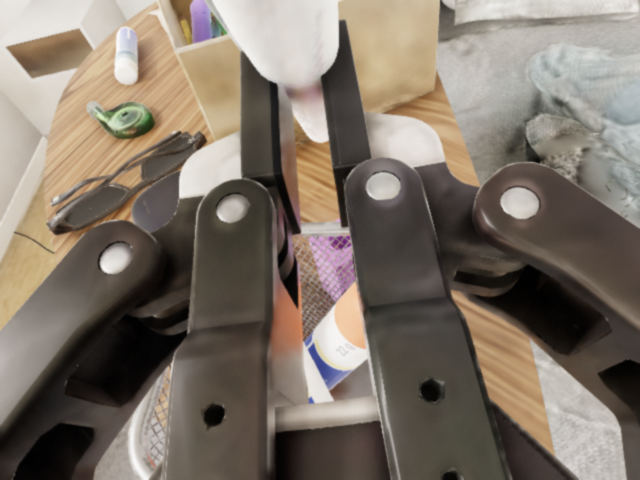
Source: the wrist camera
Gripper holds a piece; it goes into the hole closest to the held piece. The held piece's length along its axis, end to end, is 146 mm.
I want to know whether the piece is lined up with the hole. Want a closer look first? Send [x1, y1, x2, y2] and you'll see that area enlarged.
[190, 0, 540, 350]
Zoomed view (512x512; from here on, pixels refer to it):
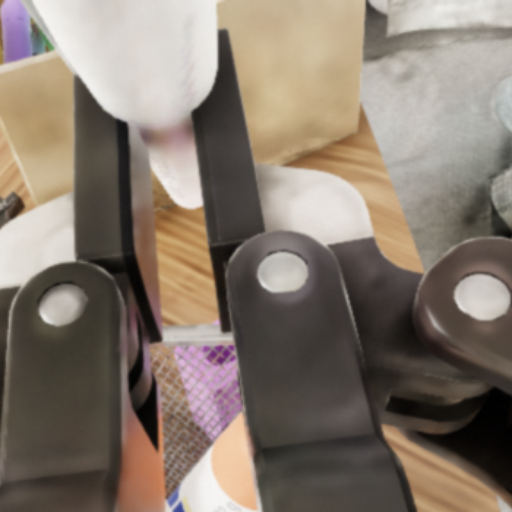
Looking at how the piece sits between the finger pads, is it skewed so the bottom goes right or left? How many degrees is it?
0.0°
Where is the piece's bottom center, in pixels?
[191, 184]
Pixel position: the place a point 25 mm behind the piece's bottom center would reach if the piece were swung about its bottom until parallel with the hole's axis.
[176, 105]
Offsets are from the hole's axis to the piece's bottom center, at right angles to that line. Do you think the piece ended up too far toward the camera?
No
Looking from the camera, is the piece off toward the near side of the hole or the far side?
Far side
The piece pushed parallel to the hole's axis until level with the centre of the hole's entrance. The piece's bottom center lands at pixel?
[223, 344]
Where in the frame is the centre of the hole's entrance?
[221, 348]
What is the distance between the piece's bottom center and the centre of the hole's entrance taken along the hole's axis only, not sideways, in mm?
76
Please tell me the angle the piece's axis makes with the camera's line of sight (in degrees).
9.3
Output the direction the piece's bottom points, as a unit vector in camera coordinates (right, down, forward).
[0.05, -0.10, 0.99]
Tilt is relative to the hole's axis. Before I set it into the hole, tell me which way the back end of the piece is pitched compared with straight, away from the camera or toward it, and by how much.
Toward the camera by 42.8°
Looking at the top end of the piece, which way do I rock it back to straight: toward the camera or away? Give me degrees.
Away from the camera, 42.8°
